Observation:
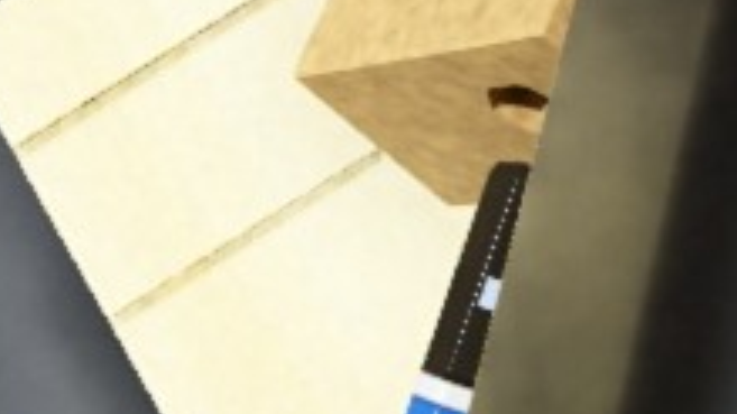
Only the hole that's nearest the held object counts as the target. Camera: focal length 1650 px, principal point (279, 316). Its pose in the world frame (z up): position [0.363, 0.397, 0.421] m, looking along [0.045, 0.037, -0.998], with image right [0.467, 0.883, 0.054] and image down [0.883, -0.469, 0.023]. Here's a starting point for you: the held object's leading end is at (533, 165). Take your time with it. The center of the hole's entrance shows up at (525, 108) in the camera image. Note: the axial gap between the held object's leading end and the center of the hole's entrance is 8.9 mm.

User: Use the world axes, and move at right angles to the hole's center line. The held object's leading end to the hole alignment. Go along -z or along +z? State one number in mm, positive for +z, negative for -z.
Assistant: -6.5

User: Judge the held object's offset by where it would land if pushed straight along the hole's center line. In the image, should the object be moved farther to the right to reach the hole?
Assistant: No

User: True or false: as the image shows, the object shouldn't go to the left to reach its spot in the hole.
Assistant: False

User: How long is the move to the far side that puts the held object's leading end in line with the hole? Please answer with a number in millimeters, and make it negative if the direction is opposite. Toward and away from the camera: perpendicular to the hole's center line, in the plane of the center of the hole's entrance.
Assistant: +6.4

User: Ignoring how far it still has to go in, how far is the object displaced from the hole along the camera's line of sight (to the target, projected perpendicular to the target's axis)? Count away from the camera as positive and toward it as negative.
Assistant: -6.4 mm

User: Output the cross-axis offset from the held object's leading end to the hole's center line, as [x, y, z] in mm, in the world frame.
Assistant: [-0.3, -2.7, -6.5]

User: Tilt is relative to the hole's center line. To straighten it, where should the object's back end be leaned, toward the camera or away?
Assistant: It should be leaned toward the camera.

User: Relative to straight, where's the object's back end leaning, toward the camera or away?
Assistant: It's leaning away from the camera.

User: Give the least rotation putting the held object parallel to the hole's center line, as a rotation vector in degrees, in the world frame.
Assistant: [-14, -13, -6]

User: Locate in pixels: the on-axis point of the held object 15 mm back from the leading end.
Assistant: (483, 307)

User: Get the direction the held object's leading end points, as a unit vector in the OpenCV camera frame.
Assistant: [0.32, -0.95, -0.05]

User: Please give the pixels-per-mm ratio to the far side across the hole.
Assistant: 4.4

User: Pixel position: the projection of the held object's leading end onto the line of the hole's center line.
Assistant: (495, 179)

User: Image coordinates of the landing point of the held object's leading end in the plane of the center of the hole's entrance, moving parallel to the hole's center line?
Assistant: (563, 91)
